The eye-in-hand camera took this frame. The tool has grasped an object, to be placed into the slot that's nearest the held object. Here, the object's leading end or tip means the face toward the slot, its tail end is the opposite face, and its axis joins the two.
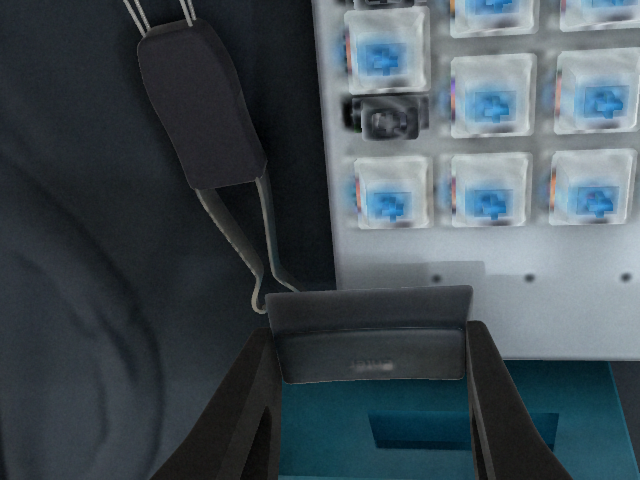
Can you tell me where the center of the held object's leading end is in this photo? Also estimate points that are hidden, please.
(373, 370)
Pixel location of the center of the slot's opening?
(462, 430)
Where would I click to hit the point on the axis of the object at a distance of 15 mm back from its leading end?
(367, 316)
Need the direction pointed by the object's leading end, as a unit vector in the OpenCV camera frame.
[0.12, 0.81, 0.57]
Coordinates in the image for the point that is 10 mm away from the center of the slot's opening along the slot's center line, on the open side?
(462, 400)
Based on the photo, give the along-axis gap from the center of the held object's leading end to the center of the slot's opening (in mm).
22.1 mm
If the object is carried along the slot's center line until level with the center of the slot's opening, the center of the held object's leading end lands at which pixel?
(379, 438)
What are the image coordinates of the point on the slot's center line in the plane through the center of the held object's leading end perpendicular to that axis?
(463, 361)
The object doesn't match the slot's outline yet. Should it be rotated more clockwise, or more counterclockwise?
It should be rotated more clockwise.
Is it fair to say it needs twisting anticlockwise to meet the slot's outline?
No
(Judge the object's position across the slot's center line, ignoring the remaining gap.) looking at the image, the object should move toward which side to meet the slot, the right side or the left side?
the right side
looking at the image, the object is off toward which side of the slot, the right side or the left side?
the left side
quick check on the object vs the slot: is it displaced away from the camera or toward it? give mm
toward the camera, 2.2 mm
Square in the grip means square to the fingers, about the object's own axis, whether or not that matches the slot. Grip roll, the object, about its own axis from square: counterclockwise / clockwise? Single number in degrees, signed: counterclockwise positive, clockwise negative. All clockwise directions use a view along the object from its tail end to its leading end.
+1
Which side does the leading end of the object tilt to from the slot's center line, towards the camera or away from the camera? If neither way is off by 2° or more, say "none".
none
